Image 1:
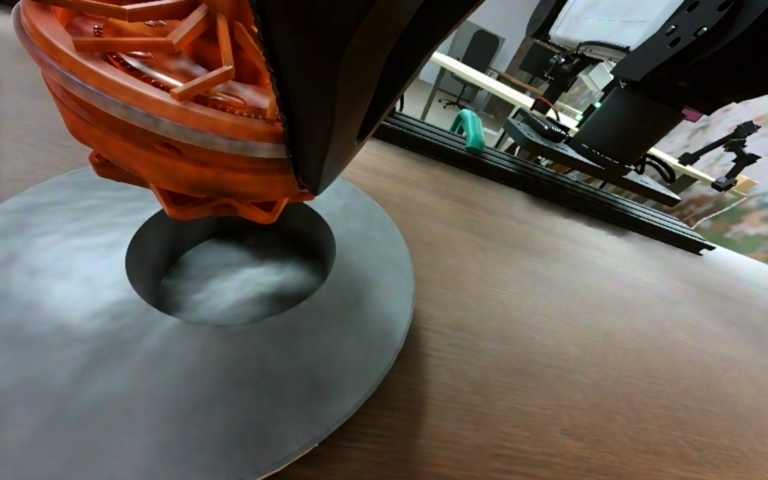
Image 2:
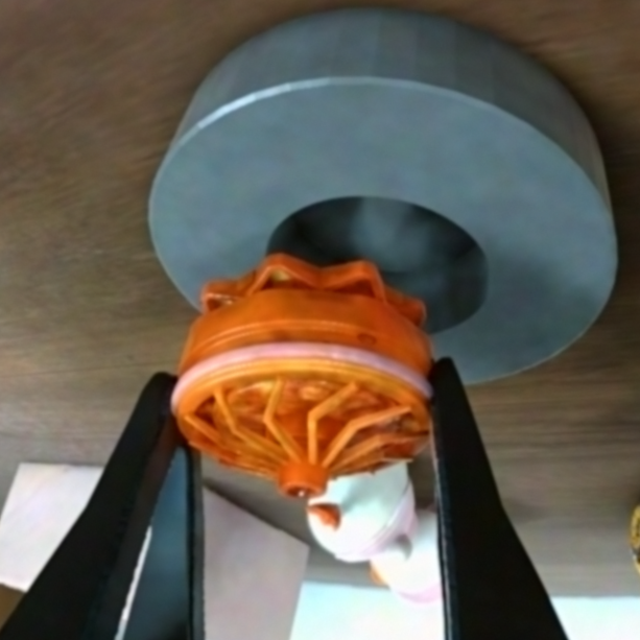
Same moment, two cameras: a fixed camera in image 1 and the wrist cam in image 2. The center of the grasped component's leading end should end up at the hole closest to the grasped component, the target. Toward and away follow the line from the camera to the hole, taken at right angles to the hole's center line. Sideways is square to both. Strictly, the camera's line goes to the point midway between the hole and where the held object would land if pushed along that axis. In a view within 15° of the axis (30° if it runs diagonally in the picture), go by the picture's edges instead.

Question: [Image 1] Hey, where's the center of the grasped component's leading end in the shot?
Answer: x=228, y=158
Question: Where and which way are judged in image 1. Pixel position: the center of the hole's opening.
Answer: x=249, y=240
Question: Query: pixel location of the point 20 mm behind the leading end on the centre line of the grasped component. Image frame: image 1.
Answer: x=229, y=81
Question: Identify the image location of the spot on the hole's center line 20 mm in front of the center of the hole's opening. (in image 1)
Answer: x=243, y=186
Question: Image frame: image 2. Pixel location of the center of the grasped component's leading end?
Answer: x=309, y=328
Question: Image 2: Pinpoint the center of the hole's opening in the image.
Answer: x=377, y=276
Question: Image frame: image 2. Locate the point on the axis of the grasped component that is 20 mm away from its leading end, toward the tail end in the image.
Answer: x=306, y=413
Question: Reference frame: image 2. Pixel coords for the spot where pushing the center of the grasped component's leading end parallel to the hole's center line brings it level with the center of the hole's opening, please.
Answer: x=325, y=255
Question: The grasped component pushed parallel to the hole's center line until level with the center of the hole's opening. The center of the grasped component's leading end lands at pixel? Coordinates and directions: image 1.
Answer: x=236, y=212
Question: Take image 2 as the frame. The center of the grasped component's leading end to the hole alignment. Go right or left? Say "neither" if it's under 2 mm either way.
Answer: right
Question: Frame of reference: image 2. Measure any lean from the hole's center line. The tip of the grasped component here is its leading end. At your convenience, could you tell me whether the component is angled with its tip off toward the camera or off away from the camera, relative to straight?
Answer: Away
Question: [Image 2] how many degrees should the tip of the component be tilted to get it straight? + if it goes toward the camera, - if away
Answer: +3°
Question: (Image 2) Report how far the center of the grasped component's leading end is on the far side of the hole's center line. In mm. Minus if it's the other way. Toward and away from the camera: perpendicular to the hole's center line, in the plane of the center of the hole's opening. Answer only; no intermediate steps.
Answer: -4.1
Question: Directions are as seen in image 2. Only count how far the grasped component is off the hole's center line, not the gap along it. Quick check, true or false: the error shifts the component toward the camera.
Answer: True
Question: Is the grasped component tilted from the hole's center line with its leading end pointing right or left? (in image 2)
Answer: left
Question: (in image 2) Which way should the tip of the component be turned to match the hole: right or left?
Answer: Right
